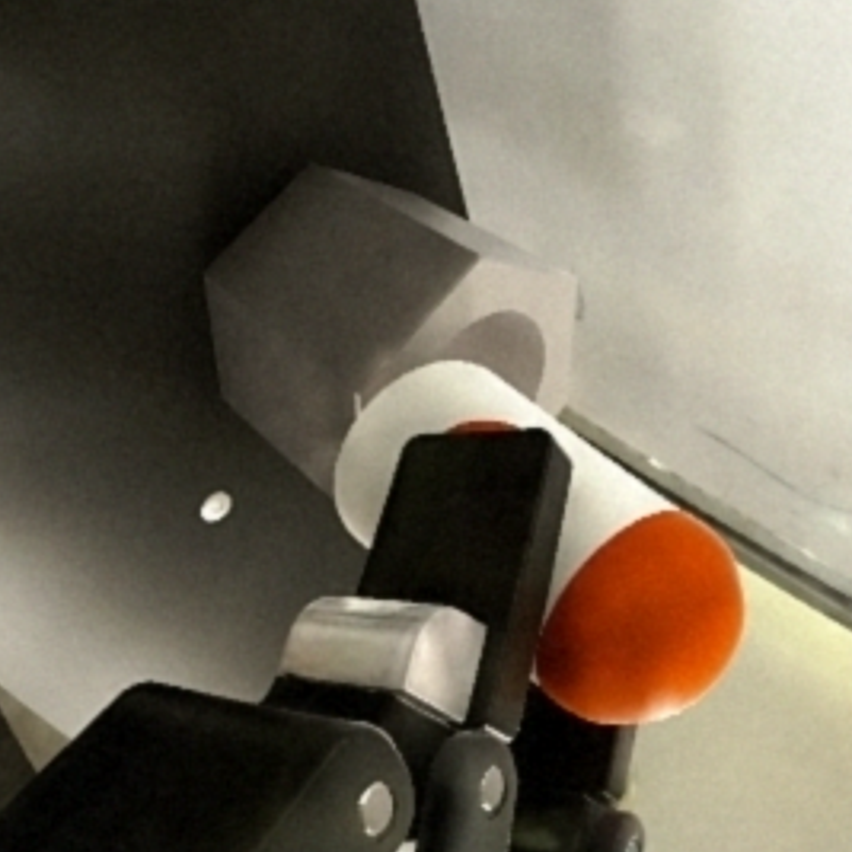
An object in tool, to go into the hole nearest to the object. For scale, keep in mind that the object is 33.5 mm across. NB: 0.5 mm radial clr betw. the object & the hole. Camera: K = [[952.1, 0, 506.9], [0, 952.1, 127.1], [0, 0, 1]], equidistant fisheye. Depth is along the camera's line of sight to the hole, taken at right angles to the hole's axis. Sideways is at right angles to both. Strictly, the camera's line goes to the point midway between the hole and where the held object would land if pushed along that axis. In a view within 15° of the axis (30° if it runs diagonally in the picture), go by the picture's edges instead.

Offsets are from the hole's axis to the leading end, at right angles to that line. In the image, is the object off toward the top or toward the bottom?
Bottom
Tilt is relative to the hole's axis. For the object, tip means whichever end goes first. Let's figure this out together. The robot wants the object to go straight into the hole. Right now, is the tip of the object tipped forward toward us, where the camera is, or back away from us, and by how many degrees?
Back away from us, 11 degrees.
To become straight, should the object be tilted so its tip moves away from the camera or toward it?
It should be tilted so its tip moves toward the camera.
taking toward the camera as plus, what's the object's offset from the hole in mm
+14 mm
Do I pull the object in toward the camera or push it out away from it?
Push it out away from the camera, 14 mm.
